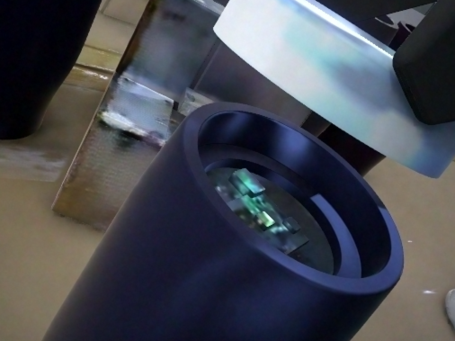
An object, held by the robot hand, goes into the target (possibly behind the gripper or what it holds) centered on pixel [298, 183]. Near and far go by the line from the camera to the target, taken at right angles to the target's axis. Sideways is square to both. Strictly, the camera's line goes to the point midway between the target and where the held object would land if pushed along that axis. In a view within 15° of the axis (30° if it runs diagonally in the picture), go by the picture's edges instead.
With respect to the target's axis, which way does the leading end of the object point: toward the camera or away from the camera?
Toward

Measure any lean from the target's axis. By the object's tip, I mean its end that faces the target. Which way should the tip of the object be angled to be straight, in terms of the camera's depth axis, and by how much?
Away from the camera, 12°

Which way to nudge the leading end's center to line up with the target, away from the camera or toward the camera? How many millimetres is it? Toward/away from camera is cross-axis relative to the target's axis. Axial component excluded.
13.4 mm away

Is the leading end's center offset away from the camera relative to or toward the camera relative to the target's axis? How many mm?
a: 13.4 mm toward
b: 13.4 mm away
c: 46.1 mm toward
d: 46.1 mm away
a
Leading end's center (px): (325, 98)
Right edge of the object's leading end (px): (438, 173)
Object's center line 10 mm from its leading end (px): (351, 60)
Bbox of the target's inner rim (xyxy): [198, 110, 390, 276]
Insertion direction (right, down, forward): [-0.50, 0.73, 0.46]
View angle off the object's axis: 84 deg
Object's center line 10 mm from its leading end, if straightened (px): (351, 62)
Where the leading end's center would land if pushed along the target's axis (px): (260, 185)
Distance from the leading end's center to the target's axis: 15.4 mm
